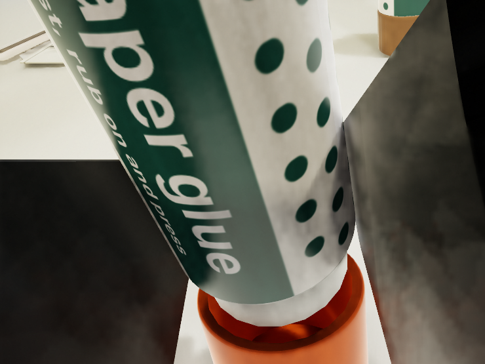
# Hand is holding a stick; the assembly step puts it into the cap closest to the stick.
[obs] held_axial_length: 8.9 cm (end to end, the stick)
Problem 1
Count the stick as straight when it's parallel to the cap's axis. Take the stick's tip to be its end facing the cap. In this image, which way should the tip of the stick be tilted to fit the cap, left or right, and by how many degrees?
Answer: Left, 5 degrees

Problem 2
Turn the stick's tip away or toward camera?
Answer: toward

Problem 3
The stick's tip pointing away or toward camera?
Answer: away

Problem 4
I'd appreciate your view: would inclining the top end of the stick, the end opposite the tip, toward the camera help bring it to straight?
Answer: No
